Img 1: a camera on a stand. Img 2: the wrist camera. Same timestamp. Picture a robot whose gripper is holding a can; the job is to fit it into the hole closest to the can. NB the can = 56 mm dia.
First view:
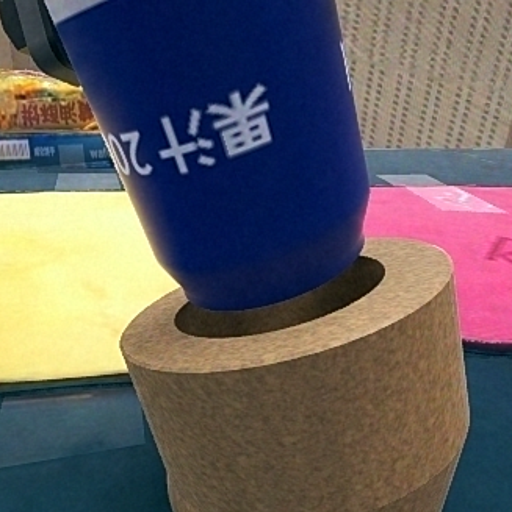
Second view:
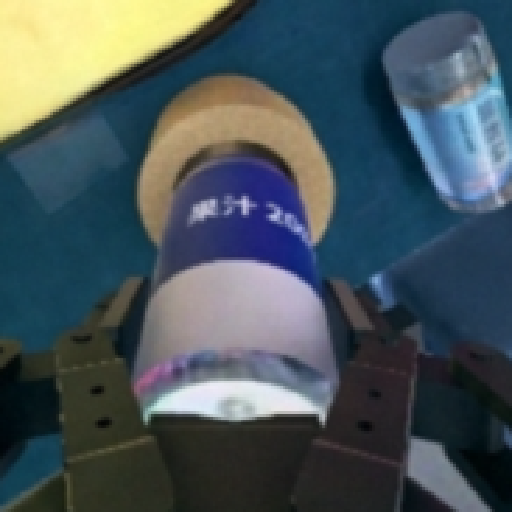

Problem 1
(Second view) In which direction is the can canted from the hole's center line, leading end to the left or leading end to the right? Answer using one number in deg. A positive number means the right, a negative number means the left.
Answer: 1

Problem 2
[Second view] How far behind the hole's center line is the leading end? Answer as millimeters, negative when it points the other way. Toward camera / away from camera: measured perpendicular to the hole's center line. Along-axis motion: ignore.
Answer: -2.6

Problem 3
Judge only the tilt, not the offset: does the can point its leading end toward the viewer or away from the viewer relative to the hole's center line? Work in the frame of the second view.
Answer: toward

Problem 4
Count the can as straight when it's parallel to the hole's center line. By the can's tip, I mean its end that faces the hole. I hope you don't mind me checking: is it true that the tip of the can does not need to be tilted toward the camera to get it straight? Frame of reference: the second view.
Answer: Yes
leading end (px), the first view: (270, 259)
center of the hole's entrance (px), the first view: (275, 291)
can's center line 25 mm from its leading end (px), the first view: (242, 168)
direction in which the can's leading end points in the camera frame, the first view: [0.32, 0.78, 0.54]
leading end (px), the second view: (236, 203)
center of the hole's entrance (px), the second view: (235, 200)
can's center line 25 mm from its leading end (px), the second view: (236, 241)
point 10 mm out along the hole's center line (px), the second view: (236, 210)
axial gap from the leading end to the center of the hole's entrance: 8.0 mm
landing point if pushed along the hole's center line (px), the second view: (236, 195)
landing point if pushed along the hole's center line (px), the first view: (277, 288)
